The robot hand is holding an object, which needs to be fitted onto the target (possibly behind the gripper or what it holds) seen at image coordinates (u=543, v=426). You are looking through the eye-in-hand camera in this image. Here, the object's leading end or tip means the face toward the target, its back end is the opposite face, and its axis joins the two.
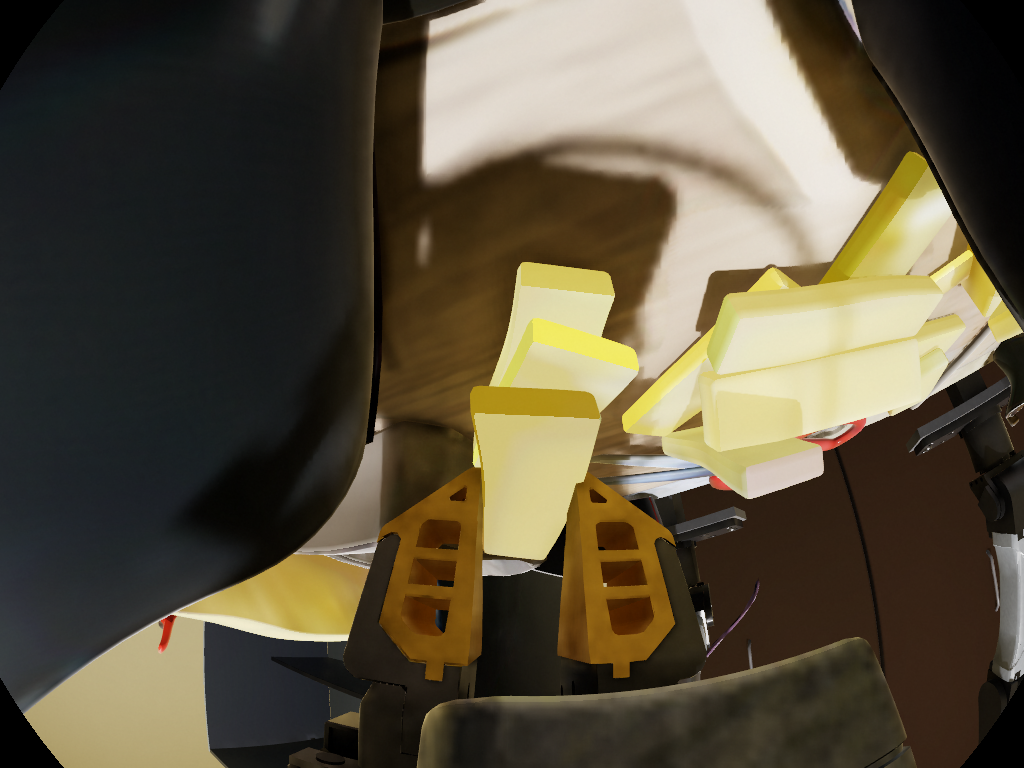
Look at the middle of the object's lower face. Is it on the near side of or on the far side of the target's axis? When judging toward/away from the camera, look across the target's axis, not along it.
Far side

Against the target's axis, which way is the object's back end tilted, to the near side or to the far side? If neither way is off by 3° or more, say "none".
Near side
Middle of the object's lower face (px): x=524, y=485
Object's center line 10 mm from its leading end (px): x=525, y=511
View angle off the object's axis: 60°
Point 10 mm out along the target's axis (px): x=546, y=456
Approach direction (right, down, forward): [-0.07, -0.85, 0.52]
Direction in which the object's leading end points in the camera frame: [0.01, -0.72, 0.70]
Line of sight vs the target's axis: 65°
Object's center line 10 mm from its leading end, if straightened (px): x=527, y=514
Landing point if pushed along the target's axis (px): x=521, y=453
